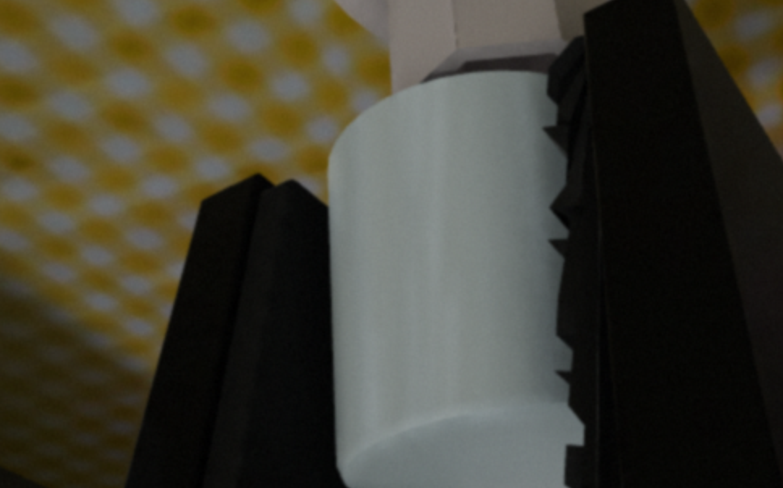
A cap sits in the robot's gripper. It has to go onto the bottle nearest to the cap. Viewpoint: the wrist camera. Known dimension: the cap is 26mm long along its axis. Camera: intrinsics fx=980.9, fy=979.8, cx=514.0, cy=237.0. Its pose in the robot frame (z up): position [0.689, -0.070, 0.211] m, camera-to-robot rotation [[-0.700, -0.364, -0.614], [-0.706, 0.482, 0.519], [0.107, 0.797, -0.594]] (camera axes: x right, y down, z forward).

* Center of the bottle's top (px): [512, 129]
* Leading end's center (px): [483, 164]
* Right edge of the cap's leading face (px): [635, 144]
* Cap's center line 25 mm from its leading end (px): [518, 454]
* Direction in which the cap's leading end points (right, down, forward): [-0.12, -0.87, 0.48]
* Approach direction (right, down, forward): [-0.11, -0.80, 0.59]
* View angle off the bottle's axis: 47°
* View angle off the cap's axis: 57°
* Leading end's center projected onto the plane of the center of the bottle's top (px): [481, 147]

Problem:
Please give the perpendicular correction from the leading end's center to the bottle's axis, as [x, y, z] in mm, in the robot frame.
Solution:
[-0.4, -3.3, 0.0]

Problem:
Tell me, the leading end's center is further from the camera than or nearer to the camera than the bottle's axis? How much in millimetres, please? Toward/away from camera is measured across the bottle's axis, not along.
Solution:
Further, 1.8 mm

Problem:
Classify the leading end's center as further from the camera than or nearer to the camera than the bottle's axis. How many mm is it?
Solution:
Further, 1.8 mm

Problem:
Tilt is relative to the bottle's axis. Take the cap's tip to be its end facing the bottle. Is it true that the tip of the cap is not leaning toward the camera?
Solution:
No

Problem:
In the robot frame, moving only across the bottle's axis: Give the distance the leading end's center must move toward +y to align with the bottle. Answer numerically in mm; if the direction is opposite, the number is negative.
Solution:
-3.3

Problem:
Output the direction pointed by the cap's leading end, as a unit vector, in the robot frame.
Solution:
[0.11, -0.09, -0.99]

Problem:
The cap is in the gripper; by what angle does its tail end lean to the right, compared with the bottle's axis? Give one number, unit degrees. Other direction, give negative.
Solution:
0
